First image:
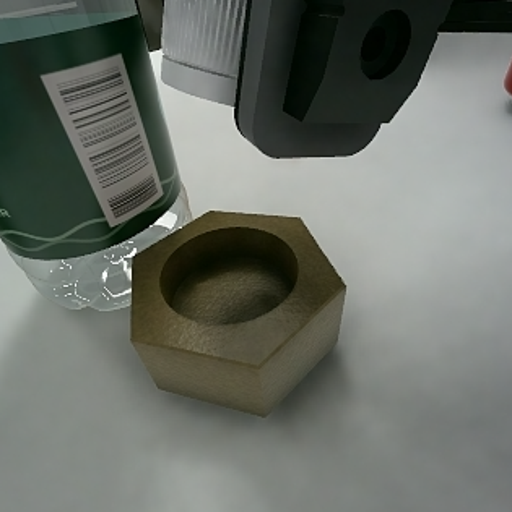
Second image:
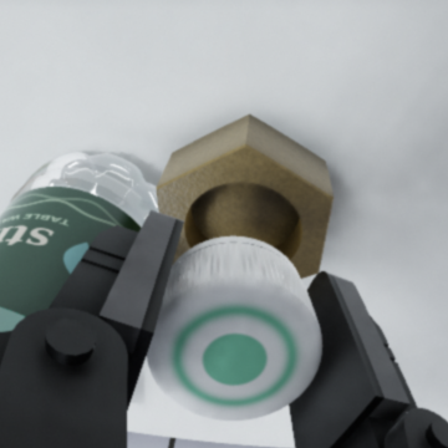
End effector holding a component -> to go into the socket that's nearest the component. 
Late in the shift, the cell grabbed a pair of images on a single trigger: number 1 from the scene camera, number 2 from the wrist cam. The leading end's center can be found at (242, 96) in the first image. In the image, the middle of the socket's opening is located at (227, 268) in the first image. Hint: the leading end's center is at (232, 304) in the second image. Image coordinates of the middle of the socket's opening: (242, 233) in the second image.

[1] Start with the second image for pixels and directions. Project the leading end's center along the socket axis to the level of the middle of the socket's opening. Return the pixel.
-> (244, 204)
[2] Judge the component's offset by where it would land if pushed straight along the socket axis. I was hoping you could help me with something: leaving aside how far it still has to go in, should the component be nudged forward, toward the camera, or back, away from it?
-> back
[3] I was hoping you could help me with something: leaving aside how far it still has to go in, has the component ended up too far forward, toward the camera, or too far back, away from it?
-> forward
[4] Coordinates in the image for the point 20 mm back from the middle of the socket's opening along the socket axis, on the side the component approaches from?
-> (237, 280)
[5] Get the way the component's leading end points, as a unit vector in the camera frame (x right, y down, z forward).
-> [-0.01, -0.47, 0.88]
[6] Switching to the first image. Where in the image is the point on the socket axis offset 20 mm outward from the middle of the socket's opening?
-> (215, 200)
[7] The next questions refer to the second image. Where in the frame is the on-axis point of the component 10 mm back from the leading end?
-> (233, 329)
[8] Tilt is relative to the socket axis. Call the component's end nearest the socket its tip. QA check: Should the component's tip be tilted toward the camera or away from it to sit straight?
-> The tip should be tilted 20° toward the camera.
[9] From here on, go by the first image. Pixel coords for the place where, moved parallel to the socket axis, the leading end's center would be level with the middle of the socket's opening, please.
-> (256, 248)
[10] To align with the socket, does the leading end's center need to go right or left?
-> Left
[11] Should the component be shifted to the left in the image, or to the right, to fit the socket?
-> It should be shifted to the left.
